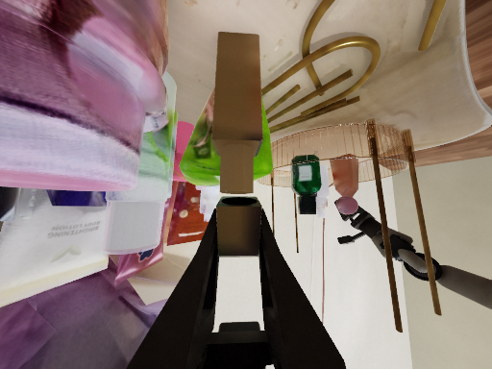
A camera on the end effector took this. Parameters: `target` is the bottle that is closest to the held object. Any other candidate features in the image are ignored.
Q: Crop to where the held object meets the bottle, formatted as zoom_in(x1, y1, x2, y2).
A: zoom_in(180, 180, 280, 280)
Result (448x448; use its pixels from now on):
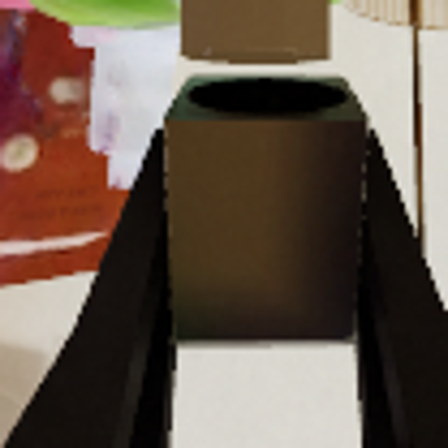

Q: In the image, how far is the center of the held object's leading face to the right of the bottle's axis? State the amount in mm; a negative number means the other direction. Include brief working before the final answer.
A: Leading end at (267, 94), bottle at (256, 58)
Gap along the axis ≈ 5.2 mm
Pushed straight on, it lands at (267, 60)
Its miss has a component of 10.6 px to the right
Scale that way ≈ 6.54 px/mm
Offset = 10.6 / 6.54 = 1.6 mm
Answer: 1.6

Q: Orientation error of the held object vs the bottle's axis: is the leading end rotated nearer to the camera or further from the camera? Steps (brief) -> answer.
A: If it were straight, the held object would be seen about 87° from end-on
It's seen about 103° from end-on
Its back end leans 103 - 87 = 16° further from the camera, so its leading end points nearer to the camera
Answer: nearer
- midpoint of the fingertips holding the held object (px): (266, 136)
